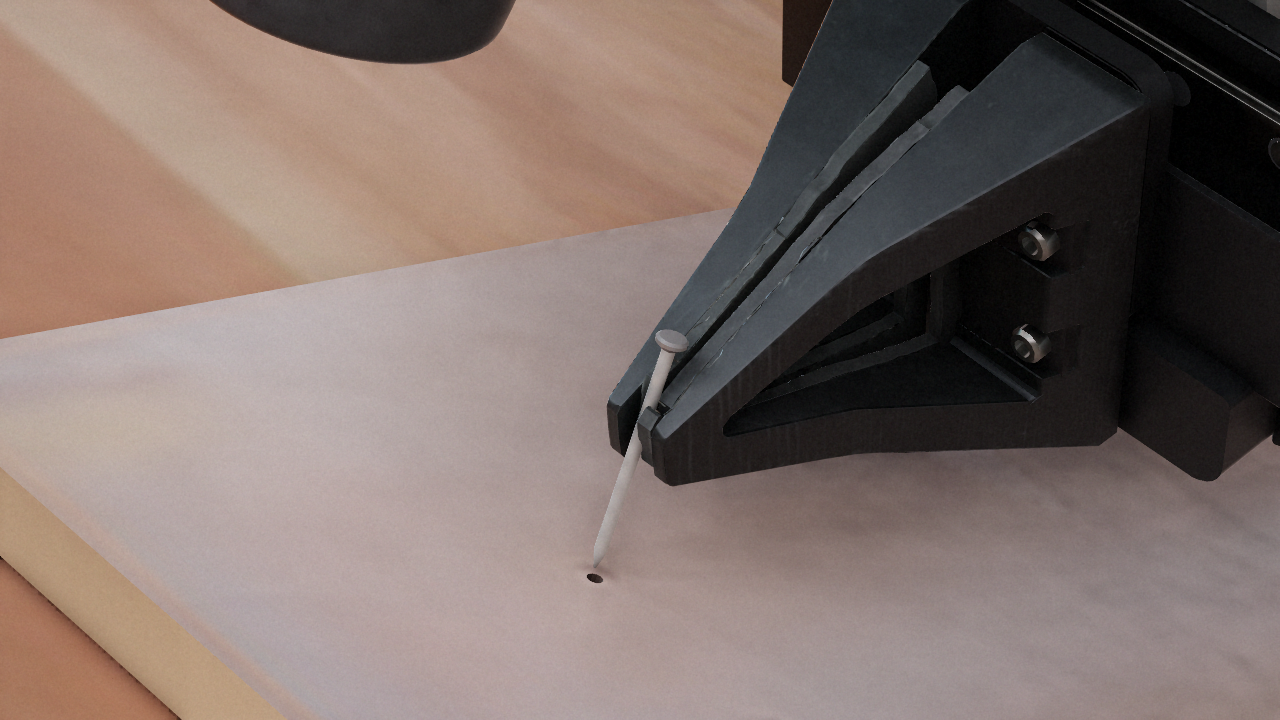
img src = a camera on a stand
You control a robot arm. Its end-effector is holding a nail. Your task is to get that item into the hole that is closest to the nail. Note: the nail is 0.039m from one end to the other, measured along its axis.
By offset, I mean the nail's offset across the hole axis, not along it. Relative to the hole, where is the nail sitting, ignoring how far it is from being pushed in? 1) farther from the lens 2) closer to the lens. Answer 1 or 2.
1

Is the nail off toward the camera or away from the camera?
away from the camera

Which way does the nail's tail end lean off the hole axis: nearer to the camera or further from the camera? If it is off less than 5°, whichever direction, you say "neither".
neither

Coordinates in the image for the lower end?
[594, 567]

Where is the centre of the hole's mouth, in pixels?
[594, 578]

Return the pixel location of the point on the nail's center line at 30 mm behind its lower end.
[655, 388]

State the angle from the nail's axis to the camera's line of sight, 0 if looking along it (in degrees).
60.0°

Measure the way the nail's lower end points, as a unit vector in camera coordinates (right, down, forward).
[-0.29, 0.85, 0.45]

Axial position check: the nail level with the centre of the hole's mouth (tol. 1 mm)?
Yes

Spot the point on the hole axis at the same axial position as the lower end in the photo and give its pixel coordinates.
[595, 575]

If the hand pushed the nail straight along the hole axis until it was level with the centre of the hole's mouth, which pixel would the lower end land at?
[593, 569]
